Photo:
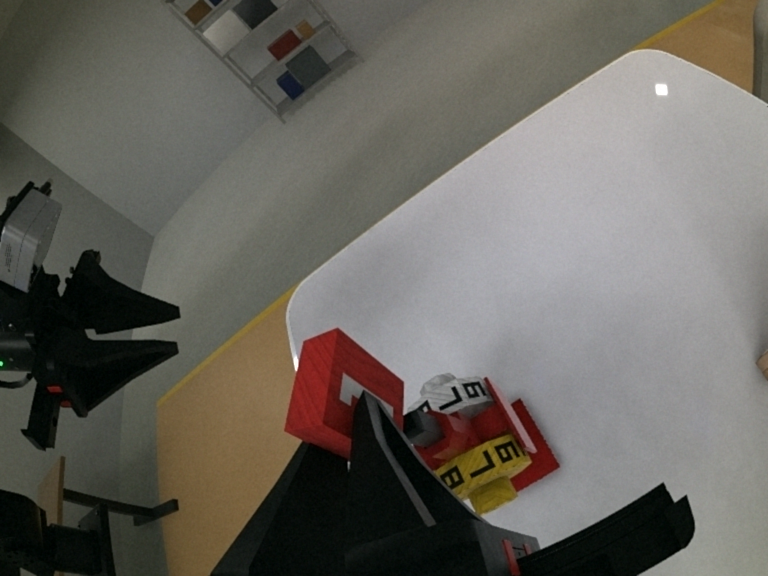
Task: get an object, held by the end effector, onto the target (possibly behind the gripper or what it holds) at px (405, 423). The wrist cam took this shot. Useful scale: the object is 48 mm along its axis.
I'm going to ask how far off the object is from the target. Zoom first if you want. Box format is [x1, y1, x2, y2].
[300, 330, 460, 490]
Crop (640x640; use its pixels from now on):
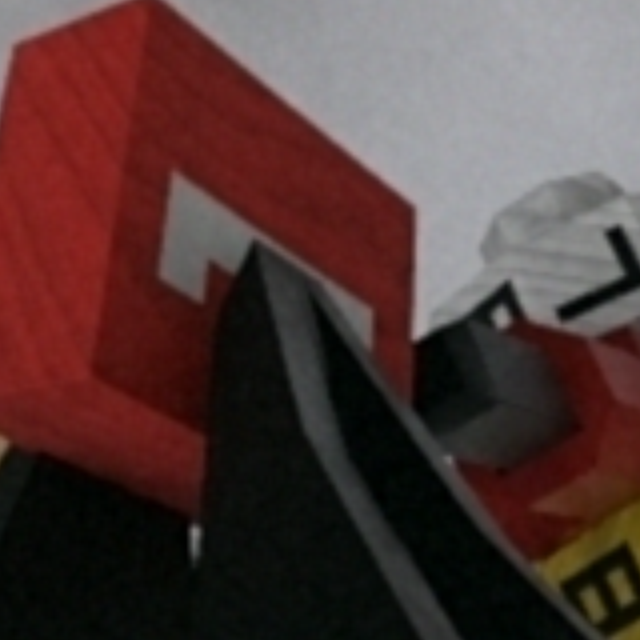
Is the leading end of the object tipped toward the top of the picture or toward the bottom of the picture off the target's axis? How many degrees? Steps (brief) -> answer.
Leading end at (341, 379)
30 mm back along its center line: (170, 272)
If it were straight, that would be at (179, 325)
The difference has a component of 46.6 px toward the top of the picture
At about 10.13 px/mm, that's 46.6 / 10.13 = 4.6 mm
Its back end leans asin(4.6 / 30) = 9° that way, so its leading end points toward the bottom of the picture
Final answer: Down, 9 degrees
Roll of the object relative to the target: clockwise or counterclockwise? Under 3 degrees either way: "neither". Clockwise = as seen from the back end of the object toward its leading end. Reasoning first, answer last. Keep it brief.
Across its leading end, its midline runs from (331, 547) to (350, 225)
Matched to the target, that would run from (369, 537) to (317, 238)
So it's rolled about 14° clockwise
Final answer: Clockwise
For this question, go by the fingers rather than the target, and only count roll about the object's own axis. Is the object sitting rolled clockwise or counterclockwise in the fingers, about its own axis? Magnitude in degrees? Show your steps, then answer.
Across its leading end, its midline runs from (331, 547) to (350, 225)
Square in the fingers, that would run from (374, 535) to (313, 240)
So it's rolled about 15° clockwise
Final answer: Clockwise, 15 degrees
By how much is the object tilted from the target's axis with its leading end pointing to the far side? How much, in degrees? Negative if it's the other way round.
-7
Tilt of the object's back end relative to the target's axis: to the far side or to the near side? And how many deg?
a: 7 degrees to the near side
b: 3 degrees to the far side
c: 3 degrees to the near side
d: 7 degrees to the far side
d
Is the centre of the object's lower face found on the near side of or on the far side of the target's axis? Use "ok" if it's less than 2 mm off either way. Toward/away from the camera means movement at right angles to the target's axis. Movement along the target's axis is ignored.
Far side
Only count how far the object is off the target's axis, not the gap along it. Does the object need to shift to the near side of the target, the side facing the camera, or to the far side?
near
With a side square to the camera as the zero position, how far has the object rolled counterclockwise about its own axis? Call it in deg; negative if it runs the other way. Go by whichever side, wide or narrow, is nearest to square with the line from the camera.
36
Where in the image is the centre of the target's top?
(422, 375)
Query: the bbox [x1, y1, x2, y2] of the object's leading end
[260, 206, 418, 556]
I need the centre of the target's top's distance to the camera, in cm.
16.9 cm
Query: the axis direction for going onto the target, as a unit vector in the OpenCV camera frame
[0.52, 0.46, 0.72]
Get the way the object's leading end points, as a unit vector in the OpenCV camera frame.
[0.56, 0.60, 0.57]
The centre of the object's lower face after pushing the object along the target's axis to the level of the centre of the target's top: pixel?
(370, 388)
